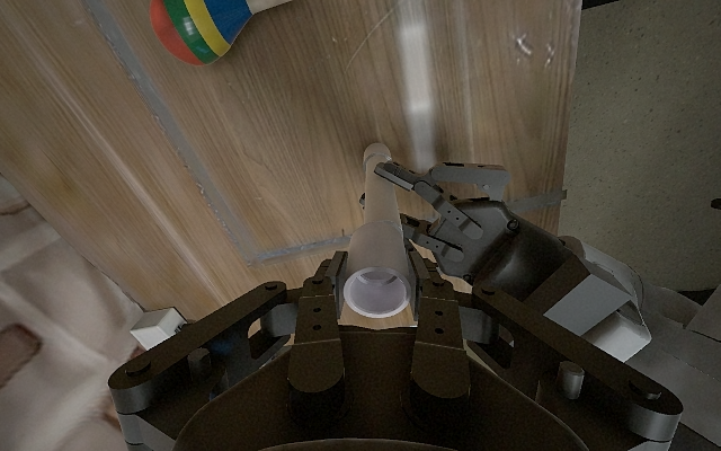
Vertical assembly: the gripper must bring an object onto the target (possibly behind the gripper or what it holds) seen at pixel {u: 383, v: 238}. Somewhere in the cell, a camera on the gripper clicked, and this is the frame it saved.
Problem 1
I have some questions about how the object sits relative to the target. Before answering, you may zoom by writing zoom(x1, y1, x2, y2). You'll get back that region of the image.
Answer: zoom(310, 190, 450, 330)
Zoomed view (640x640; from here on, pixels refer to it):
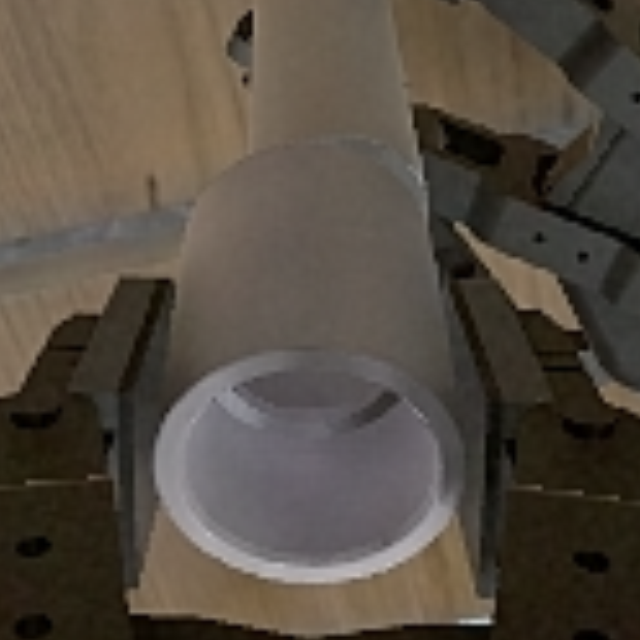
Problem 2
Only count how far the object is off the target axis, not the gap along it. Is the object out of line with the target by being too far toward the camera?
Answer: Yes
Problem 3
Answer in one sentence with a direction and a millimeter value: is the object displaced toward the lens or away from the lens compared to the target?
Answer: It is displaced 2 mm toward the lens.
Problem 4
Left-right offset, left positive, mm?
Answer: 4 mm
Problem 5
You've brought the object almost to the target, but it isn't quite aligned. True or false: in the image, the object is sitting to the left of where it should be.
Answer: True
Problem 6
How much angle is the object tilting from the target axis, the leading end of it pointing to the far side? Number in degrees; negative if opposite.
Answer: +1.8
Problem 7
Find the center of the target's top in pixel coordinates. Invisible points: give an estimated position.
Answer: [336, 217]
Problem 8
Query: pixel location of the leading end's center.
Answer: [306, 248]
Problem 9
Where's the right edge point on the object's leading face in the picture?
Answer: [430, 244]
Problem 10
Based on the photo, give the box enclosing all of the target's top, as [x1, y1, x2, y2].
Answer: [244, 138, 427, 290]
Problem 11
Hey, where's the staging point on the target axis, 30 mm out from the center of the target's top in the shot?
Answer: [345, 350]
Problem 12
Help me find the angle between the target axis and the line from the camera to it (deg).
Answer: 33.6 degrees
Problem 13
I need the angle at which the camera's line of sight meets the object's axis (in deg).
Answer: 33.3 degrees
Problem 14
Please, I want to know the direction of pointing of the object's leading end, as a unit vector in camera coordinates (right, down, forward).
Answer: [0.05, -0.49, 0.87]
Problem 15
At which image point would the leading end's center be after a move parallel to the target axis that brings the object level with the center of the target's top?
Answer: [305, 208]
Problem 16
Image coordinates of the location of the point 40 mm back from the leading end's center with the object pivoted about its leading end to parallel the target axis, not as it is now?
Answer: [313, 457]
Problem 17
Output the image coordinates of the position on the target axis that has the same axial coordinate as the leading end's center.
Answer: [339, 257]
